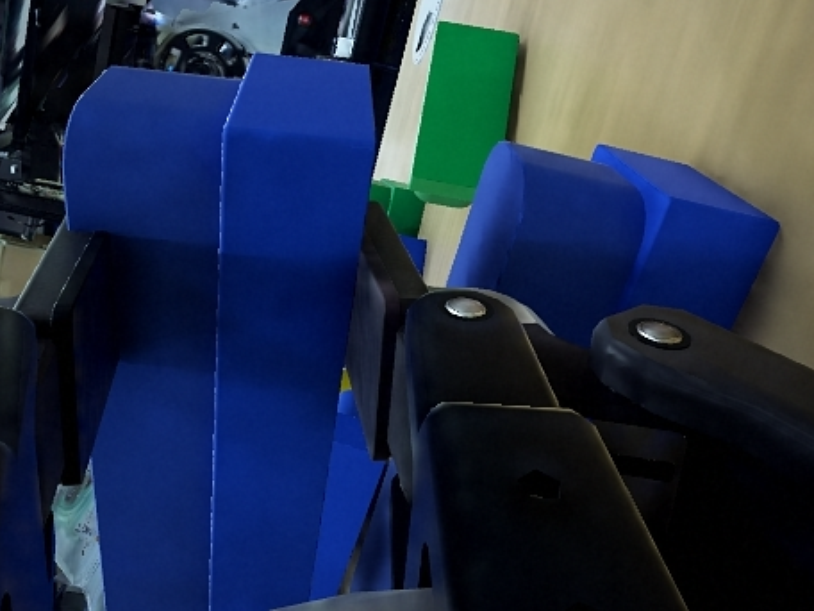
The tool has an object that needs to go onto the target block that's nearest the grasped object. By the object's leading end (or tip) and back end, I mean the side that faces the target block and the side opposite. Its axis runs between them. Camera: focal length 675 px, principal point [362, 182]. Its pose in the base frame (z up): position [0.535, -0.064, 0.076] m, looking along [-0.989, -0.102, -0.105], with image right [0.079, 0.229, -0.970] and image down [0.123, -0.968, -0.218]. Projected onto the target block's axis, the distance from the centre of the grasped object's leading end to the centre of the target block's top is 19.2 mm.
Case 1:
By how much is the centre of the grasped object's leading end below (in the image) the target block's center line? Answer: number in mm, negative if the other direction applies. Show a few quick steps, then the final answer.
Leading end at [328, 412], target block at [416, 438]
Gap along the axis ≈ 19.2 mm
Pushed straight on, it lands at [426, 430]
Its miss has a component of 9.9 px up in the image
Scale that way ≈ 5.44 px/mm
Offset = 9.9 / 5.44 = 1.8 mm
Final answer: -1.8

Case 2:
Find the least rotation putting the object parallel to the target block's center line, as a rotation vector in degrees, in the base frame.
[-7, 1, 0]

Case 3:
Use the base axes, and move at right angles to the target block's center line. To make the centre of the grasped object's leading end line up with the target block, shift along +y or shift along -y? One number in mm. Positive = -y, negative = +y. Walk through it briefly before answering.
Move down in the image ≈ 1.8 mm, along [0.43, -0.90, 0.00]
Move farther from the camera ≈ 6.4 mm, along [-0.90, -0.43, 0.00]
y: 1.8 × -0.9 + 6.4 × -0.43 = -4.4 mm
Final answer: 4.4

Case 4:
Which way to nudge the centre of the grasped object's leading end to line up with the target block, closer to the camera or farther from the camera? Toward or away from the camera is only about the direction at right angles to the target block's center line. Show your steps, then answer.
Leading end at [328, 412], target block at [416, 438]
Gap along the axis ≈ 19.2 mm
Pushed straight on, it lands at [426, 430]
Its miss has a component of 8.4 px closer to the camera
Scale that way ≈ 1.31 px/mm
Offset = 8.4 / 1.31 = 6.4 mm
Final answer: Farther

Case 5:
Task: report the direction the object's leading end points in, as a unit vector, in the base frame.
[0.01, 0.12, -0.99]

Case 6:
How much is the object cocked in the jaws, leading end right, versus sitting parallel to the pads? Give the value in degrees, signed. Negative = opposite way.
82

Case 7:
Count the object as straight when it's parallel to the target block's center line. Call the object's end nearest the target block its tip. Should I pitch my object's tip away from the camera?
Yes.

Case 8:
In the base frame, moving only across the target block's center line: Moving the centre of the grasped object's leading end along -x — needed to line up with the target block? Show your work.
Move down in the image ≈ 1.8 mm, along [0.43, -0.90, 0.00]
Move farther from the camera ≈ 6.4 mm, along [-0.90, -0.43, 0.00]
x: 1.8 × 0.43 + 6.4 × -0.9 = -5.0 mm
Final answer: Yes

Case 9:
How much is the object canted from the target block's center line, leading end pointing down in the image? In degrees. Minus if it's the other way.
-6

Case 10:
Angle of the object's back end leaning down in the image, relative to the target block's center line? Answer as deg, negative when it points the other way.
6

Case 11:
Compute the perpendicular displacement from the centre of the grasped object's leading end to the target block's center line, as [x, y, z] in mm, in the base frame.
[-5.0, -4.4, 0.0]

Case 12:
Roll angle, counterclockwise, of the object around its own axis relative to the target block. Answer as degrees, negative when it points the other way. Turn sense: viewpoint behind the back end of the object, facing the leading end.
-9

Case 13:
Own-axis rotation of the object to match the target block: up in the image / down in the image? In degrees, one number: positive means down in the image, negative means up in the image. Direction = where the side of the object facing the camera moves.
-9
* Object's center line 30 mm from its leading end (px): [167, 400]
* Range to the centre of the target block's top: 14.4 cm
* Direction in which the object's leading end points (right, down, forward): [0.99, 0.10, 0.08]
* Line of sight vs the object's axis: 87°
